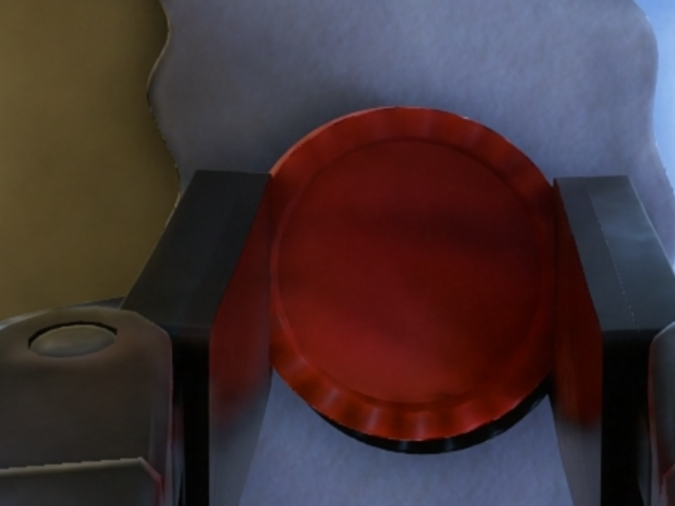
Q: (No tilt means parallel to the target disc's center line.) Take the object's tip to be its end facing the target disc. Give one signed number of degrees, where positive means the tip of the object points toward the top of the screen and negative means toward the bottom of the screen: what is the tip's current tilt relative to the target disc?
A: -5
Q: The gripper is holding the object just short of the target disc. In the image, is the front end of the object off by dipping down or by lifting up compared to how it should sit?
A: down
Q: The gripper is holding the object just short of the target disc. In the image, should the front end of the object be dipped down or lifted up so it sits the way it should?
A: up
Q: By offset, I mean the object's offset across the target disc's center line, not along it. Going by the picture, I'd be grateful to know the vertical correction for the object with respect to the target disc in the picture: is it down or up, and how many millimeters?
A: Down, 5 mm
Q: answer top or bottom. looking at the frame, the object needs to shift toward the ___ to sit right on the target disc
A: bottom
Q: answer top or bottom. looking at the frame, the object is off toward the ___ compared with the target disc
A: top
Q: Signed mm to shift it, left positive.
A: -2 mm
